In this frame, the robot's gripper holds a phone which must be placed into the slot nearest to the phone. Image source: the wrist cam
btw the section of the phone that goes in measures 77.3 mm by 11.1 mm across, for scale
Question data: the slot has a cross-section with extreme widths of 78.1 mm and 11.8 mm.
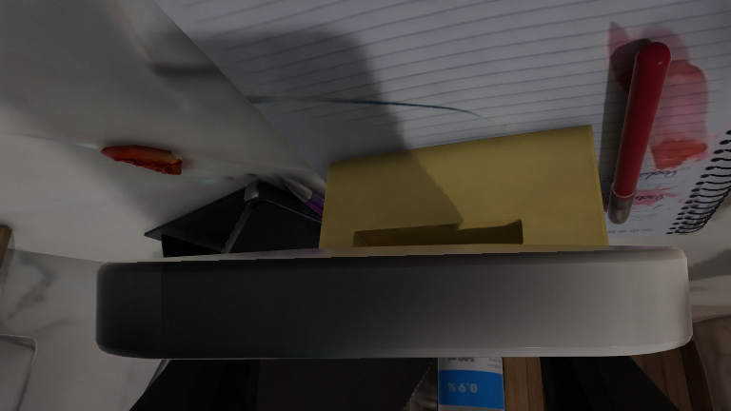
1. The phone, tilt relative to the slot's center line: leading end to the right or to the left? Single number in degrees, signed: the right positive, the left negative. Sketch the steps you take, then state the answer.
Leading end at (398, 259)
50 mm back along its center line: (395, 264)
If it were straight, that would be at (351, 213)
The difference has a component of 37.6 px to the right
At about 2.84 px/mm, that's 37.6 / 2.84 = 13.2 mm
Its rear end leans asin(13.2 / 50) = 15° that way, so its leading end points to the left
Final answer: -15
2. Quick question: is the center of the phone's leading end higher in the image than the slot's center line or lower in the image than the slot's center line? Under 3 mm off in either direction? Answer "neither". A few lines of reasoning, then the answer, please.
Leading end at (398, 259), slot at (431, 237)
Gap along the axis ≈ 11.4 mm
Pushed straight in, it lands at (405, 266)
Its miss has a component of 25.7 px toward the bottom of the picture
Scale that way ≈ 2.1 px/mm
Offset = 25.7 / 2.1 = 12.2 mm
Final answer: lower
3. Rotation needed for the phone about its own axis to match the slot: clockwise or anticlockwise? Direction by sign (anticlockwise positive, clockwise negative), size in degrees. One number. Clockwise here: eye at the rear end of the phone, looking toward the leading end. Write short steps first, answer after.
Across its leading end, its midline runs from (328, 260) to (469, 257)
Matched to the slot, that would run from (328, 259) to (469, 258)
So it's rolled about 1° anticlockwise
Final answer: -1
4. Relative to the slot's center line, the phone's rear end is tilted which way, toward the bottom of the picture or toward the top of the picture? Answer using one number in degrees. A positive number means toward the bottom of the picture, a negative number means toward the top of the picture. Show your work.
Leading end at (398, 259)
50 mm back along its center line: (395, 264)
If it were straight, that would be at (351, 213)
The difference has a component of 50.8 px toward the bottom of the picture
At about 2.8 px/mm, that's 50.8 / 2.8 = 18.1 mm
Its rear end leans asin(18.1 / 50) = 21° that way, so its leading end points toward the top of the picture
Final answer: 21
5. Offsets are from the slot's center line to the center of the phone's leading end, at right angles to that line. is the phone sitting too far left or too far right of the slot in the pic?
too far left
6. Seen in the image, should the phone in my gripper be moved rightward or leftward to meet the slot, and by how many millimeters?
Rightward, 12.7 mm
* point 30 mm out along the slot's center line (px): (412, 211)
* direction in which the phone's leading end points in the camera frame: [0.09, 0.08, 0.99]
